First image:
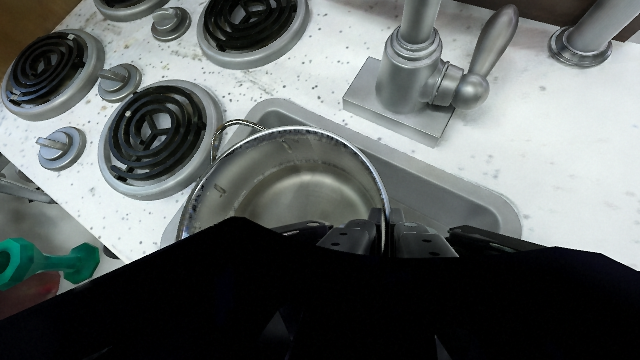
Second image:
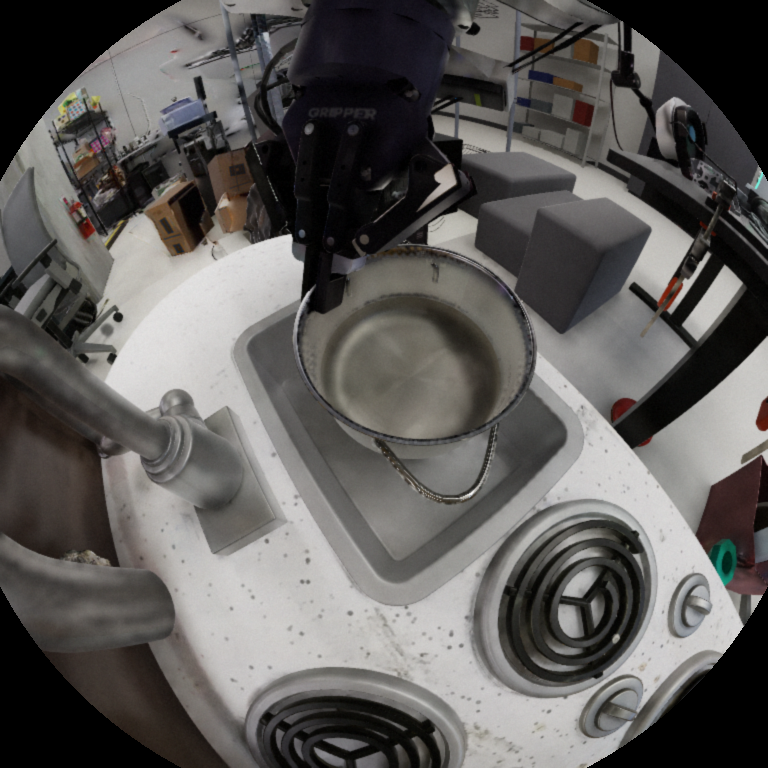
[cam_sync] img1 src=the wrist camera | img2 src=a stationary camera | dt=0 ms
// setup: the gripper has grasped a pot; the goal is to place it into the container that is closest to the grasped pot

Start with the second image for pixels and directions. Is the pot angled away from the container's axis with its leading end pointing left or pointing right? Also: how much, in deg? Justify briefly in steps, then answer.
Leading end at (410, 376)
50 mm back along its center line: (415, 333)
If it were straight, that would be at (411, 326)
The difference has a component of 4.0 px right
At about 1.82 px/mm, that's 4.0 / 1.82 = 2.2 mm
Its rear end leans asin(2.2 / 50) = 3° that way, so its leading end points left
Answer: 3 degrees left
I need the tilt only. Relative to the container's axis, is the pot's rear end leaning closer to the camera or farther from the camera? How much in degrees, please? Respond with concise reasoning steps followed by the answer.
If it were straight, the pot would be seen about 33° from end-on
It's seen about 28° from end-on
Its rear end leans 33 - 28 = 5° closer to the camera, so its leading end points farther from the camera
Answer: 5 degrees closer
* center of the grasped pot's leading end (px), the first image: (305, 239)
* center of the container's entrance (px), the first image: (323, 232)
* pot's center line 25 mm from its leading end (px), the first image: (295, 233)
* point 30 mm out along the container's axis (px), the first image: (317, 227)
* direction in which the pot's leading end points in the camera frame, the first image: [0.24, 0.37, 0.90]
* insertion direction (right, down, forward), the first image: [0.16, 0.31, 0.94]
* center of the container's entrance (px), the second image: (389, 381)
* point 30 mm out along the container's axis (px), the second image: (387, 356)
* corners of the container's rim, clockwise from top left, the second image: (242, 341), (388, 265), (573, 433), (390, 591)
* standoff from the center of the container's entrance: 6.8 mm
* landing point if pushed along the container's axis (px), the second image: (409, 381)
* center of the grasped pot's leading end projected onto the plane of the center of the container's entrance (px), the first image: (307, 239)
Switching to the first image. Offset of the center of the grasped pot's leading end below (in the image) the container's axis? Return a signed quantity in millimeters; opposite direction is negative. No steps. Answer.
5.6
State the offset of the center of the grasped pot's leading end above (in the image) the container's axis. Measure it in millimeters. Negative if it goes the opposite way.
-5.6
